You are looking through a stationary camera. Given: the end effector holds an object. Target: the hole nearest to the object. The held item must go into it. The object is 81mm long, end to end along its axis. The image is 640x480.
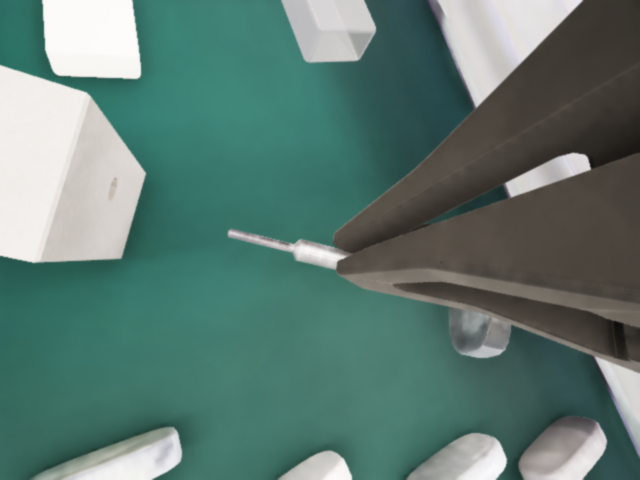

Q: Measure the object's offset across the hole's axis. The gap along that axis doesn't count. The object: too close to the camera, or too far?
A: Too close
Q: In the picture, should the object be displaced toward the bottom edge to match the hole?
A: No
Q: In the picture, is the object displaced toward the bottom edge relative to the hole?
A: Yes
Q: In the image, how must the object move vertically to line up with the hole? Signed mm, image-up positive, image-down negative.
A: +3 mm
